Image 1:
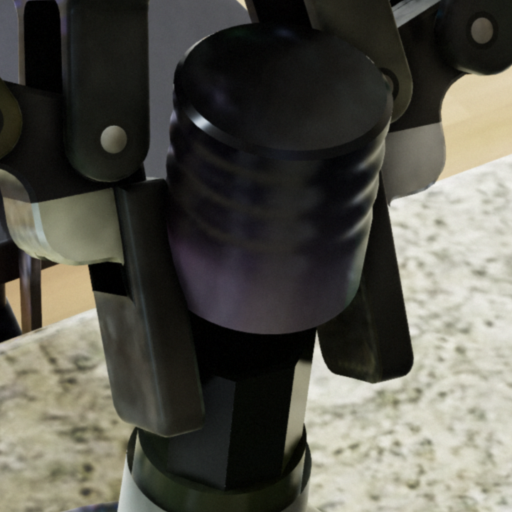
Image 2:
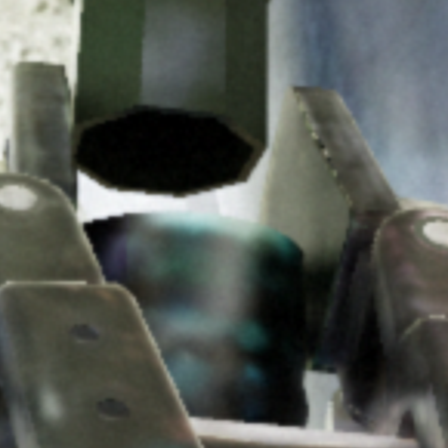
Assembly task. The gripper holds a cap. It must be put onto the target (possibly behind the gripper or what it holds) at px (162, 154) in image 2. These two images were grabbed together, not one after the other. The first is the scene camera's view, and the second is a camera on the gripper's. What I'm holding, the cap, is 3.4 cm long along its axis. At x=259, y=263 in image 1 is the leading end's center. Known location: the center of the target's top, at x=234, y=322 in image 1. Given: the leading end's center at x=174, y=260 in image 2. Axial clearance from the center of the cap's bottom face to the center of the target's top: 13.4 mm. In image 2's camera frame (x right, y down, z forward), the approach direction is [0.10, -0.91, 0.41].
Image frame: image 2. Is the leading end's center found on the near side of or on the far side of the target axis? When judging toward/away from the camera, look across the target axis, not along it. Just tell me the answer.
far side
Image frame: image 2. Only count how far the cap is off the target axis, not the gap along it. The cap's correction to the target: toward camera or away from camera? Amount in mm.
Toward camera, 2.2 mm.
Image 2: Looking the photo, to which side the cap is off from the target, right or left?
Right
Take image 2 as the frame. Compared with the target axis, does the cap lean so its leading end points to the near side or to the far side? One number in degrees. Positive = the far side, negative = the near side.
-0.9
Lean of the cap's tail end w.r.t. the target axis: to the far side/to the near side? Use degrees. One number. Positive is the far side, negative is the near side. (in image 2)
0.9
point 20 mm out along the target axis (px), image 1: x=243, y=225
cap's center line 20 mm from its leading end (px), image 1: x=273, y=160
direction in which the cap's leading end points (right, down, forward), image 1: [-0.16, 0.68, 0.71]
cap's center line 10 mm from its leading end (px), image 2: x=172, y=338
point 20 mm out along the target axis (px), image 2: x=157, y=304
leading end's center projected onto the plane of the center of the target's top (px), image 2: x=177, y=163
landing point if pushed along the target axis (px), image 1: x=252, y=327
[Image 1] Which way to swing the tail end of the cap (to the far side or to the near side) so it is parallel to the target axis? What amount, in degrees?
0.1° to the far side
